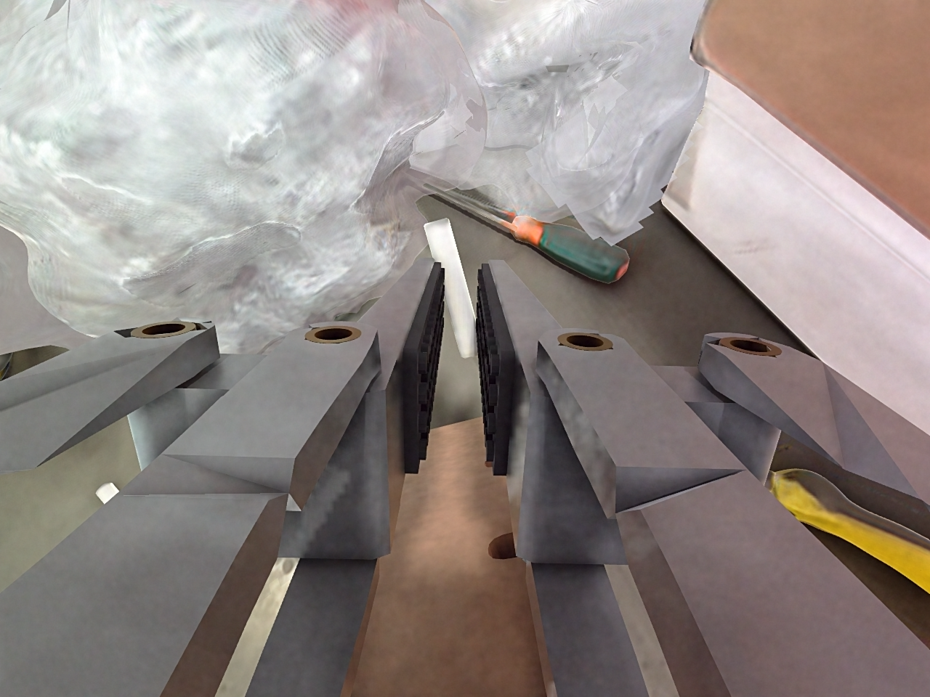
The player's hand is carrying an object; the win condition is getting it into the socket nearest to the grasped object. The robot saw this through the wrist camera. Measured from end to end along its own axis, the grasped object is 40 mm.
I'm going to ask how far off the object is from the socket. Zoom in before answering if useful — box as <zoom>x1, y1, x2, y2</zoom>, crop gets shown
<zoom>340, 240, 630, 530</zoom>
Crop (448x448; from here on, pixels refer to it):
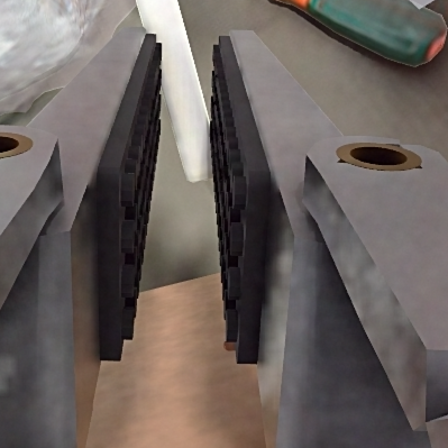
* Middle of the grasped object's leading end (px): [205, 176]
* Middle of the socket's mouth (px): [248, 339]
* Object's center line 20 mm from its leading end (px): [178, 78]
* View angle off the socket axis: 71 degrees
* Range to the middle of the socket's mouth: 15.0 cm

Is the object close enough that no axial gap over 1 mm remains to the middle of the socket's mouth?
No
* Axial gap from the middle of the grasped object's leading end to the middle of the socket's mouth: 35 mm

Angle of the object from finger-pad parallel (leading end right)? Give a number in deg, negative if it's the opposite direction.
17

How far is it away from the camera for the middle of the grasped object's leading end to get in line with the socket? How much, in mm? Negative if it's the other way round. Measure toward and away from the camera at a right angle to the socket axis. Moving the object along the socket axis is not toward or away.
4

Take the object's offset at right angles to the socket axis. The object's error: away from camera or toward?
Toward the camera.

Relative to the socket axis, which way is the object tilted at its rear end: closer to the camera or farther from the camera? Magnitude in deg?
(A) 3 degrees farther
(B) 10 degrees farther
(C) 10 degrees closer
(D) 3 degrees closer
C

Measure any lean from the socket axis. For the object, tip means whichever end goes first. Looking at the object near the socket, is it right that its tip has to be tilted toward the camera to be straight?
Yes
